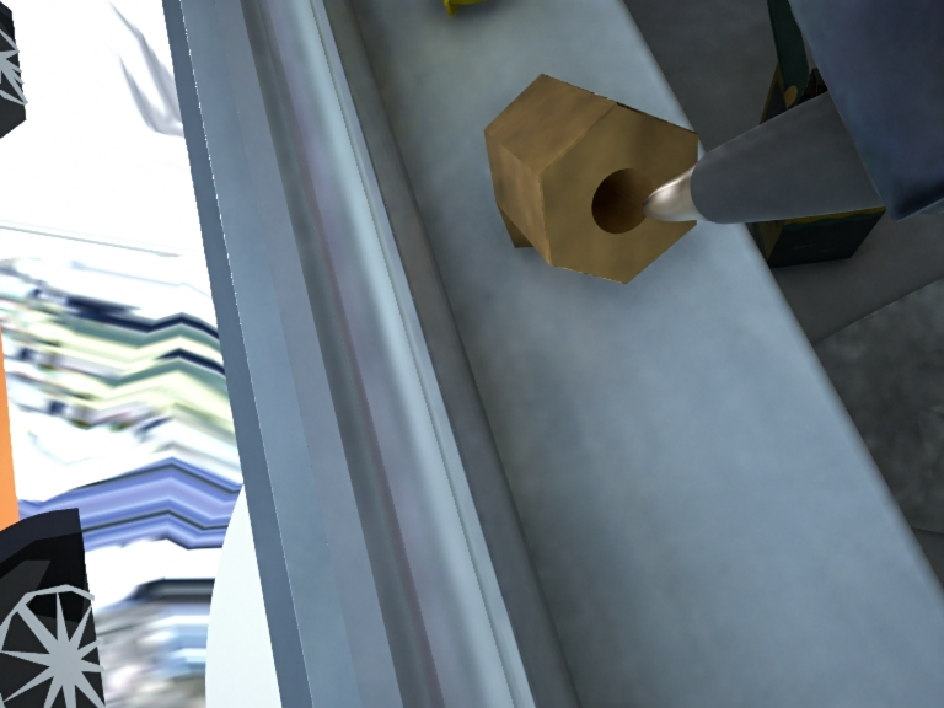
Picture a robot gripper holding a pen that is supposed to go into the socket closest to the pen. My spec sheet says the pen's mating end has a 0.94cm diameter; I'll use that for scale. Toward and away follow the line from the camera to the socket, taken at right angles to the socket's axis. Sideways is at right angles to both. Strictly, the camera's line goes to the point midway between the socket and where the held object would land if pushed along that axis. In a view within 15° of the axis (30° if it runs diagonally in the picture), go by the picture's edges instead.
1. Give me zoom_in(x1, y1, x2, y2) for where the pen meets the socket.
zoom_in(480, 60, 770, 350)
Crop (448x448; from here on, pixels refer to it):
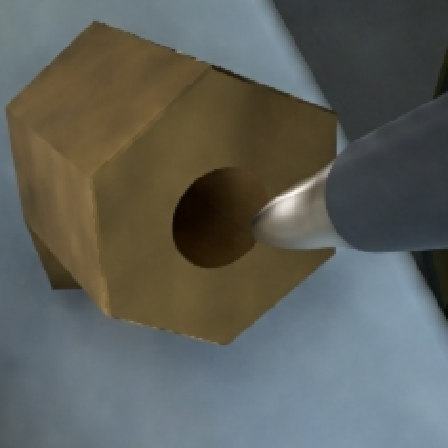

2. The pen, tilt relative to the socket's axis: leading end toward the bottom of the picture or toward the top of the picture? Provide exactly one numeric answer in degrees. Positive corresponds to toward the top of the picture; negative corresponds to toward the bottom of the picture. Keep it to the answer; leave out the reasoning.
-18

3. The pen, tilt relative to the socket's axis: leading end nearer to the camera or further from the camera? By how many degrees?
further, 18 degrees

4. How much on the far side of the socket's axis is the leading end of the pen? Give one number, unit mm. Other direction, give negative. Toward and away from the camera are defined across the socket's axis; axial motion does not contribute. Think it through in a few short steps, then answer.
Leading end at (265, 227), socket at (220, 218)
Gap along the axis ≈ 10.3 mm
Pushed straight in, it lands at (224, 201)
Its miss has a component of 6.8 px nearer to the camera
Scale that way ≈ 7.13 px/mm
Offset = 6.8 / 7.13 = 1.0 mm
=> -1.0
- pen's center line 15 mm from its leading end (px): (331, 208)
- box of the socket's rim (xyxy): [172, 167, 268, 267]
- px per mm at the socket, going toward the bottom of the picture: 8.8
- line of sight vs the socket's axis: 32 degrees
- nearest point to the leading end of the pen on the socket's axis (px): (260, 246)
